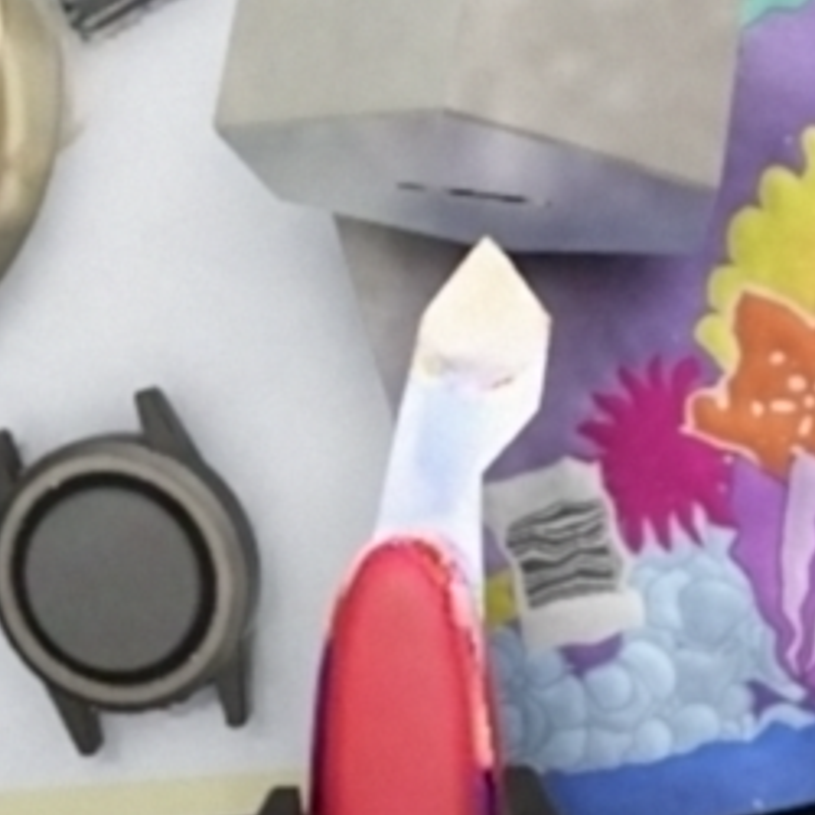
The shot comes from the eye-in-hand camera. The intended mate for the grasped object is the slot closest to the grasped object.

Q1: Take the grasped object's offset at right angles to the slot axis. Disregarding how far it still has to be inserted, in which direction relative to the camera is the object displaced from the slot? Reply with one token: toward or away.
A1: away
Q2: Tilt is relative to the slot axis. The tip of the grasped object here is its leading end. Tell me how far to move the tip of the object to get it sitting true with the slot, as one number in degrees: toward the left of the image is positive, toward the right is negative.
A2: -5°
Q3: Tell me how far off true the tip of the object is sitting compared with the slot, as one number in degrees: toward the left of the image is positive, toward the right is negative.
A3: 5°
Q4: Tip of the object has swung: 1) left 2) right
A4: 1
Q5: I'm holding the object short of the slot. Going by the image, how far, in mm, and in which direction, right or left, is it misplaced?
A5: 2.2 mm, right
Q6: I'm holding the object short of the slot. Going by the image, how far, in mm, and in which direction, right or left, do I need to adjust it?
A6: 2.2 mm, left
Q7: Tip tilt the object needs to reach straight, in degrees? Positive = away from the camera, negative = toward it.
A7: +9°
